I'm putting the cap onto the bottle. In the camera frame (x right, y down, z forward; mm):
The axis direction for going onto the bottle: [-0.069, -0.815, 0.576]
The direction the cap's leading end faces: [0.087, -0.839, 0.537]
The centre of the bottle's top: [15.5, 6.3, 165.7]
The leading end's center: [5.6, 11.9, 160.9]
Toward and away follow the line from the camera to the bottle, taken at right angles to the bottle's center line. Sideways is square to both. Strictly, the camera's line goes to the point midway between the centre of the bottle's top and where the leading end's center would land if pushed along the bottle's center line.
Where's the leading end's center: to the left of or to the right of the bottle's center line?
Left
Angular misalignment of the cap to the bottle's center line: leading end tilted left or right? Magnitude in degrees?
Right, 9°
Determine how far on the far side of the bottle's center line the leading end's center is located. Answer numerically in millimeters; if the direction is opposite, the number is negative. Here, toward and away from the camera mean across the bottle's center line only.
-2
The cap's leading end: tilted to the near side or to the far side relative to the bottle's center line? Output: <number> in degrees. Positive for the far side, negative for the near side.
-2
